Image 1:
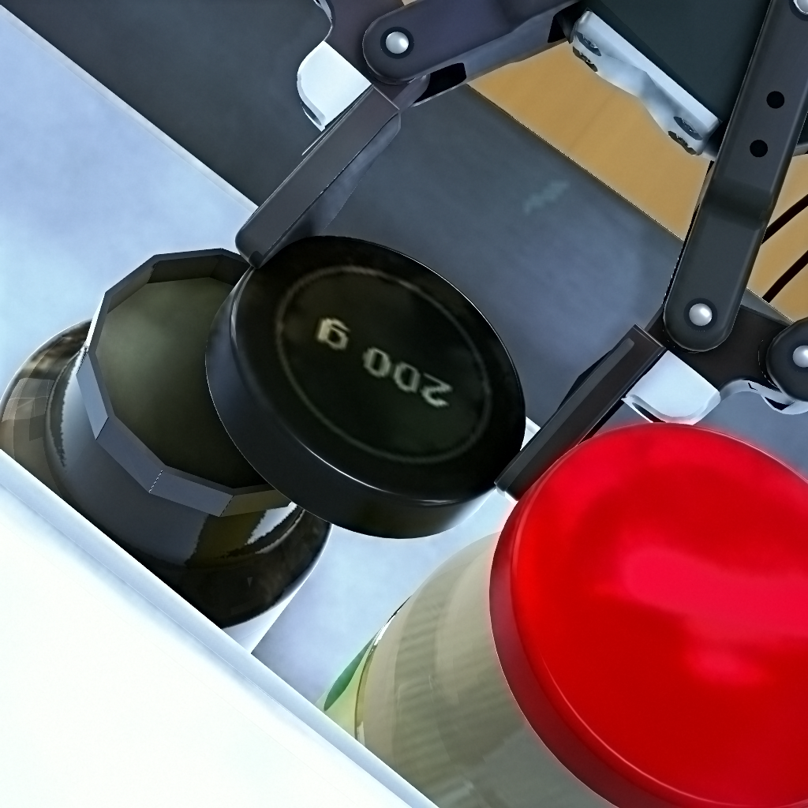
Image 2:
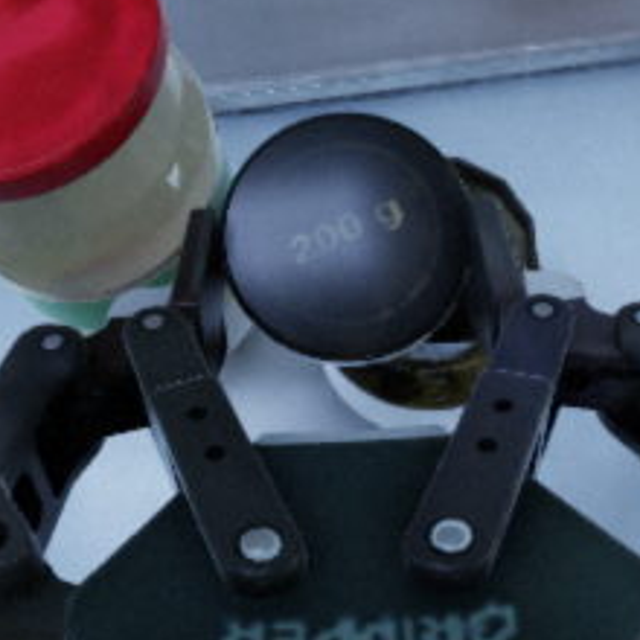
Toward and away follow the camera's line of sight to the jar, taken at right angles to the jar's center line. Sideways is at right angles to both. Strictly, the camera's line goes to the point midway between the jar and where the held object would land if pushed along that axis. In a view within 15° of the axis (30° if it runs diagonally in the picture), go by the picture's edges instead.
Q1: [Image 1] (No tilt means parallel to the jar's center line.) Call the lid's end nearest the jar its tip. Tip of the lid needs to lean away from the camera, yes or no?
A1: Yes
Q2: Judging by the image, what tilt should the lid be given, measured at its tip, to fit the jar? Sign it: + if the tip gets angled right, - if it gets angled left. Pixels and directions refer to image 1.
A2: 2°
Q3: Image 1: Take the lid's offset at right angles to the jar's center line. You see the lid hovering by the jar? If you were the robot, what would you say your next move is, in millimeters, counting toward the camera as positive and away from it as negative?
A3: -1.2 mm
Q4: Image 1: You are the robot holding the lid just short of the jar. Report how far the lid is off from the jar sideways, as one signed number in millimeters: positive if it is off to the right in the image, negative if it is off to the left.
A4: +22.6 mm
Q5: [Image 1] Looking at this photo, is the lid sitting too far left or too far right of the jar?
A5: It's sitting too far right.
